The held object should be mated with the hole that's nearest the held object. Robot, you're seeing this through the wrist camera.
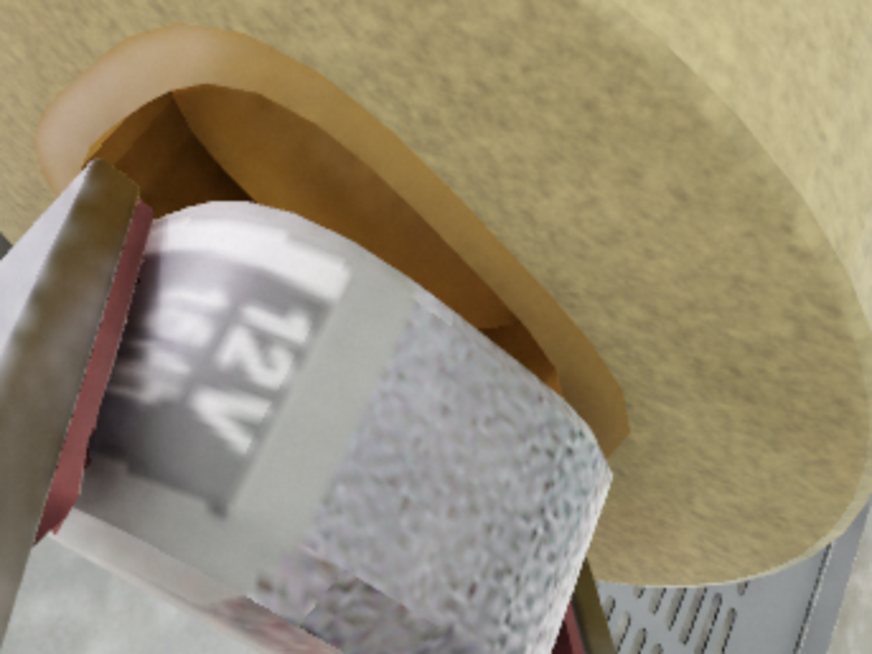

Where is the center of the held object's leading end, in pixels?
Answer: [355, 349]

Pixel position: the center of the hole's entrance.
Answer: [305, 290]

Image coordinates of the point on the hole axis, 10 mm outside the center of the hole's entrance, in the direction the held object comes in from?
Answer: [259, 359]

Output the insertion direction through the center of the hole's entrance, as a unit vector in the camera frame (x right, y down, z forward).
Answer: [0.48, -0.72, 0.51]

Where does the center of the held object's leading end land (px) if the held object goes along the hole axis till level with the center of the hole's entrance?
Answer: [374, 319]

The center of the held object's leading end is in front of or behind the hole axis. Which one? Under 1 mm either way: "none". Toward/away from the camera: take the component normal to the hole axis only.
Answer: in front

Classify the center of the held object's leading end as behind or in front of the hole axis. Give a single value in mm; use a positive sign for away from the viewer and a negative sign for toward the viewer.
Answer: -3

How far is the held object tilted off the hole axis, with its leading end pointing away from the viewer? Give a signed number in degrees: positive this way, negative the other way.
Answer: -7

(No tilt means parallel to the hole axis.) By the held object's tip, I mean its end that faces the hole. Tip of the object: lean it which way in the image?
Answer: Right

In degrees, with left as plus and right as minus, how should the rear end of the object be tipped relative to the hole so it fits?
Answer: +5°
